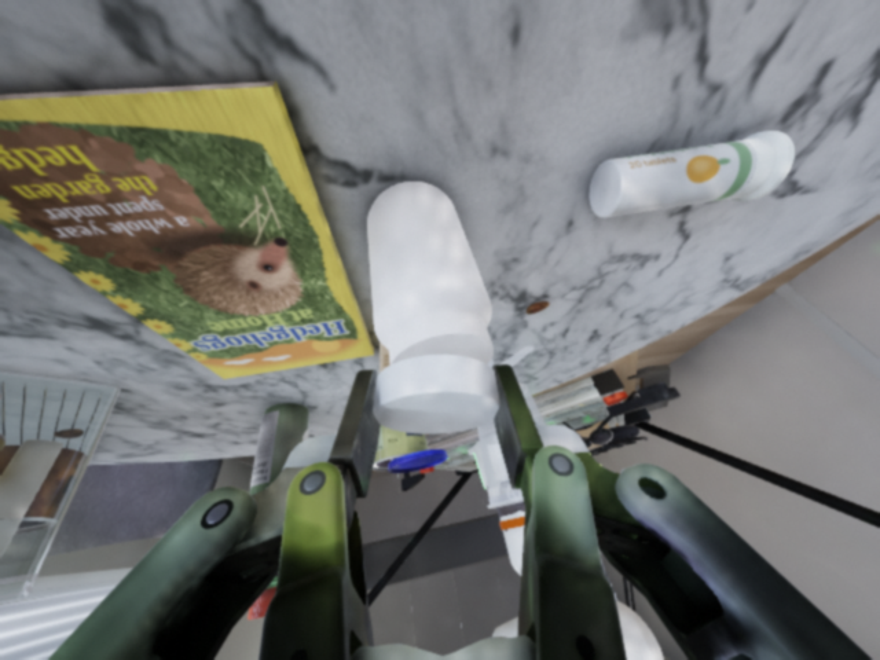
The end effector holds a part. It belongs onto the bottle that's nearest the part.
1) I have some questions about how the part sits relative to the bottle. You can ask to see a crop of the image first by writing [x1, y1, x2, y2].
[340, 290, 530, 480]
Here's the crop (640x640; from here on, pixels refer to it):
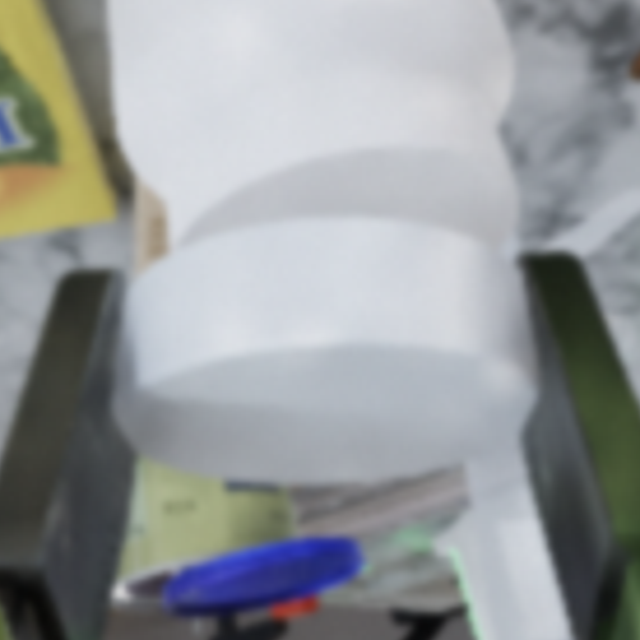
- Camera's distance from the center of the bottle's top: 11.3 cm
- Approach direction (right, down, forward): [-0.19, -0.80, 0.56]
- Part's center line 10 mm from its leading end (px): (330, 401)
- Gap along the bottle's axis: 6.1 mm
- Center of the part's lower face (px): (326, 317)
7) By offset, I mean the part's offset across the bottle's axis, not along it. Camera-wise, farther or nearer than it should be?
Farther
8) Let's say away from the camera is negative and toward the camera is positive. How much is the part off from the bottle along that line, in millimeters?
-4.0 mm
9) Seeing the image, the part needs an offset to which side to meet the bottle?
The right
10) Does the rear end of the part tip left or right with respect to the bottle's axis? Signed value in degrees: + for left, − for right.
8
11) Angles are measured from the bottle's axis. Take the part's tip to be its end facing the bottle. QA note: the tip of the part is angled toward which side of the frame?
Right
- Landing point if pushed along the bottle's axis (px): (317, 271)
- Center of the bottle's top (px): (349, 248)
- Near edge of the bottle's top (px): (332, 152)
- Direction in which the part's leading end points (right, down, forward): [-0.05, -0.82, 0.57]
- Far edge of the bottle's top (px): (361, 318)
